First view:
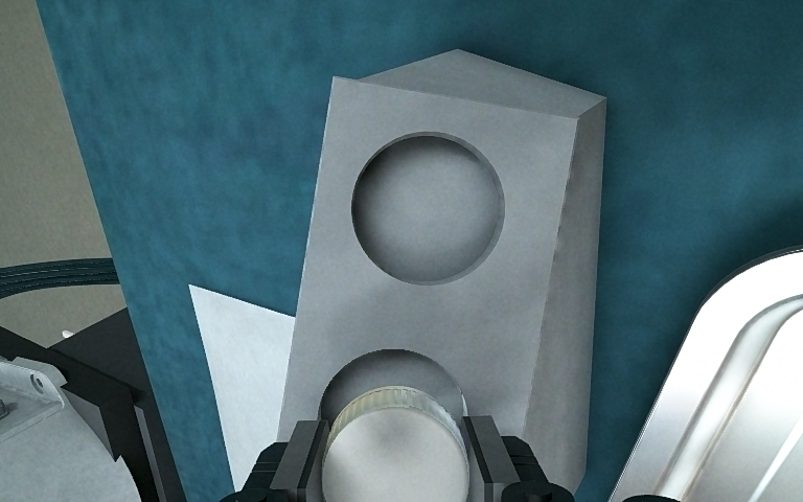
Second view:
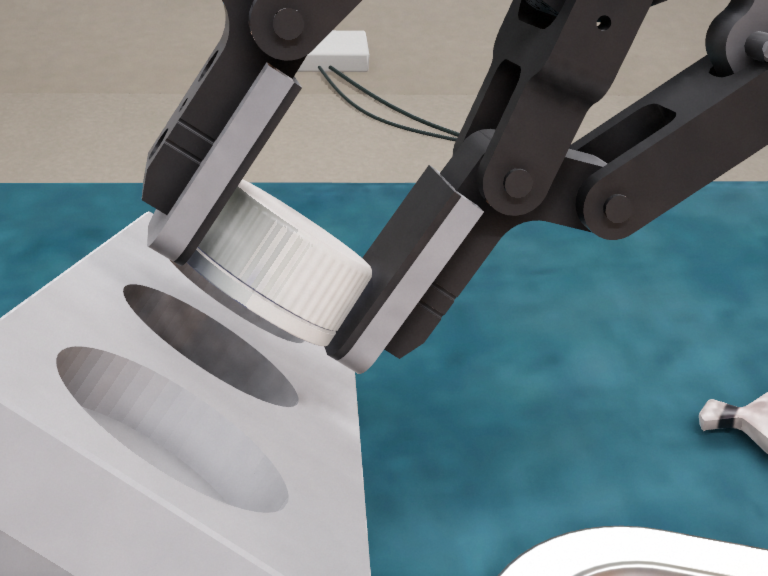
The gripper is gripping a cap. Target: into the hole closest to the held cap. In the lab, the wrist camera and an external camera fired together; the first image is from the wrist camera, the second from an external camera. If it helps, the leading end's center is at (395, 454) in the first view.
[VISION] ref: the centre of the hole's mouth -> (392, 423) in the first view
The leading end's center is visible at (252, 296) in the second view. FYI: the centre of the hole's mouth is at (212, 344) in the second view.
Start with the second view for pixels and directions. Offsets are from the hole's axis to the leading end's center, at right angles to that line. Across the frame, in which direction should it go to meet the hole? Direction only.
left
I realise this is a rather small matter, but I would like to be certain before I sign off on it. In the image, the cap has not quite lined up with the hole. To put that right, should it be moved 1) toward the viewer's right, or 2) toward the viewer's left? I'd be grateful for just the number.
2
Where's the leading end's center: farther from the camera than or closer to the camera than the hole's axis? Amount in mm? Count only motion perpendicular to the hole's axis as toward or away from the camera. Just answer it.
closer, 3.1 mm
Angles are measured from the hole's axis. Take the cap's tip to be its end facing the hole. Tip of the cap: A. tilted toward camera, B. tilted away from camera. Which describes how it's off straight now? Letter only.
A
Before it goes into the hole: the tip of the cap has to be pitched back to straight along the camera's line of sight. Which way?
Away from the lens
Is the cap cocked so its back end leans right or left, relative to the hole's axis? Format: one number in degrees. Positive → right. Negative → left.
-1
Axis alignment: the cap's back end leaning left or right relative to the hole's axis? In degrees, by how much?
left, 1°
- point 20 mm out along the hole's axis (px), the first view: (393, 452)
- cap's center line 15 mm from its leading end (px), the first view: (395, 477)
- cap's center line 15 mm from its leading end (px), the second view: (298, 227)
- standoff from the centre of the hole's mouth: 12.3 mm
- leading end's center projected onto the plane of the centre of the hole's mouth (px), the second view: (215, 350)
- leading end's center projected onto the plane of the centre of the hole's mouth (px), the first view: (394, 436)
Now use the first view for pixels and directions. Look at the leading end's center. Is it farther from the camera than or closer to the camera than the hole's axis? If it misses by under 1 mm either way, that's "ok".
farther
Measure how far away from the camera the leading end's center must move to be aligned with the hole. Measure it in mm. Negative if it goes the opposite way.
-3.3
